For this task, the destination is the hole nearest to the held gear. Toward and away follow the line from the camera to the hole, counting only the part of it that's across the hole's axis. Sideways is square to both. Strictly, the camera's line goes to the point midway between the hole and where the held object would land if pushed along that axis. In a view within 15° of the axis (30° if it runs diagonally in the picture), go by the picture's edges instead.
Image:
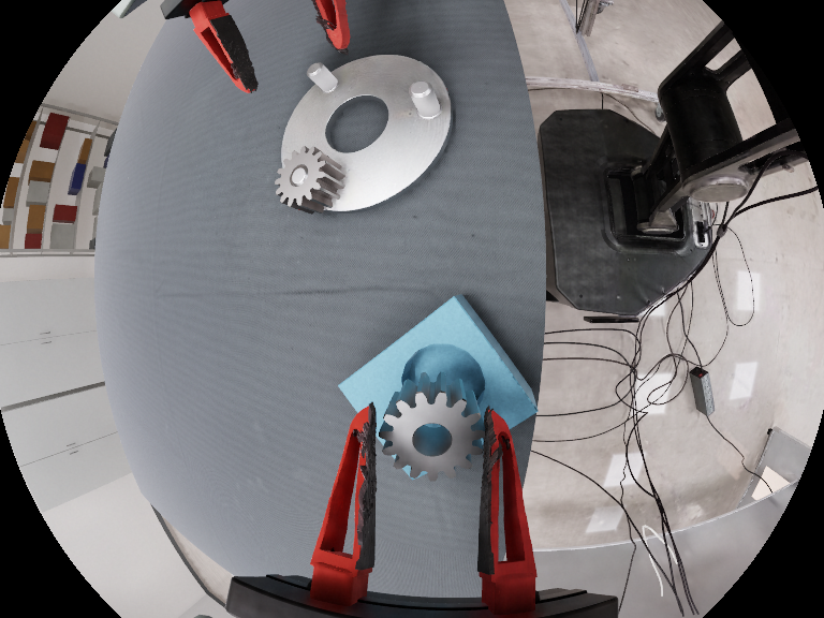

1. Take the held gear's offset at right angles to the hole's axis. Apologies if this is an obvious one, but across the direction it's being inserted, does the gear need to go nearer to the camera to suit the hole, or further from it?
nearer
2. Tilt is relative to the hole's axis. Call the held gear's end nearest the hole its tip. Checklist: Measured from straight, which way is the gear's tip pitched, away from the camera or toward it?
The tip is pitched 4° away from the camera.
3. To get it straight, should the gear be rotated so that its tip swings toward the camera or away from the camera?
Toward the camera
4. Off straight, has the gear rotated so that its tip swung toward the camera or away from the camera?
Away from the camera
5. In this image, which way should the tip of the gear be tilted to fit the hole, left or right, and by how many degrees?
Right, 10 degrees
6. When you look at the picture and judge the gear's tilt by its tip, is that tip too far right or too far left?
The tip is too far left.
